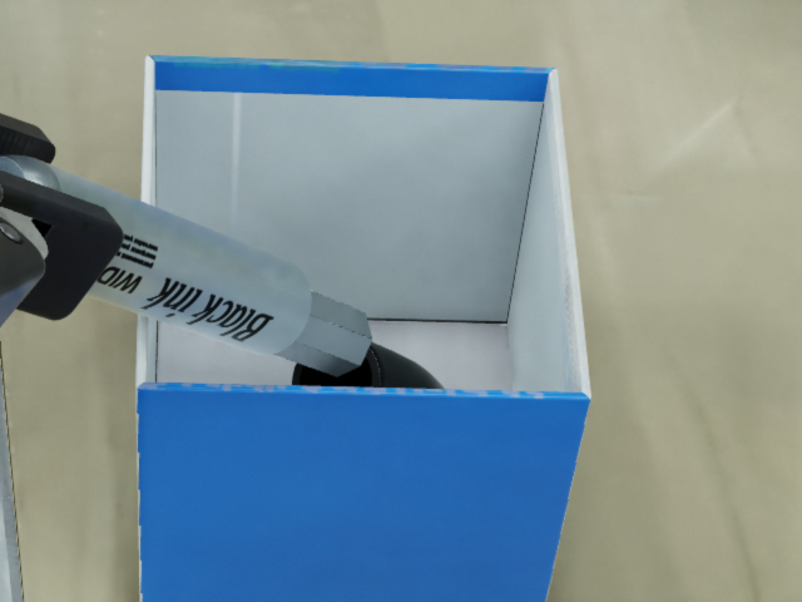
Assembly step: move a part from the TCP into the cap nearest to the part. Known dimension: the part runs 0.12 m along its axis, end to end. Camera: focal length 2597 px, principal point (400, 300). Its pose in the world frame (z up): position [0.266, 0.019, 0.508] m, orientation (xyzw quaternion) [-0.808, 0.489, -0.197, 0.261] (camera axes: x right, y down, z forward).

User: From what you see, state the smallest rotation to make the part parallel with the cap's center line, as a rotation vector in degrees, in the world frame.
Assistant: [5, 1, 3]
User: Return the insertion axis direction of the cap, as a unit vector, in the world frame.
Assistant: [0.56, -0.25, -0.79]
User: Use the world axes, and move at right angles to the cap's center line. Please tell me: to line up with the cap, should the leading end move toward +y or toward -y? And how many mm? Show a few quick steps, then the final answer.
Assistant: Move toward the bottom of the picture ≈ 8.8 mm, along [-0.82, -0.04, -0.57]
Move away from the viewer ≈ -0.4 mm, along [0.12, 0.97, -0.23]
y: 8.8 × -0.04 + -0.4 × 0.97 = -0.7 mm
Answer: -y, 0.7 mm
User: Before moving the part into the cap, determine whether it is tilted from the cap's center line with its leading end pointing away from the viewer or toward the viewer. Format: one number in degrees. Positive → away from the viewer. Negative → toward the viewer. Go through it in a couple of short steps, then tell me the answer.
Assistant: If it were straight, the part would be seen about 29° from end-on
It's seen about 35° from end-on
Its back end leans 35 - 29 = 6° away from the viewer, so its leading end points toward the viewer
Answer: -6
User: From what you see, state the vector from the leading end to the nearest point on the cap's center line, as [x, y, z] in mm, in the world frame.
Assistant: [-7.3, -0.7, -5.0]
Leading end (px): (340, 340)
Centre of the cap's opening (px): (335, 381)
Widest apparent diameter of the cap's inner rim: 81 px
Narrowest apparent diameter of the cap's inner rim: 71 px
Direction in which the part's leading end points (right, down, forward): [0.52, 0.21, 0.83]
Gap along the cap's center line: 3.9 mm
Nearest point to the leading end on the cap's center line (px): (327, 378)
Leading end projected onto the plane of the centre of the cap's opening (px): (348, 343)
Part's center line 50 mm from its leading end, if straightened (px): (230, 294)
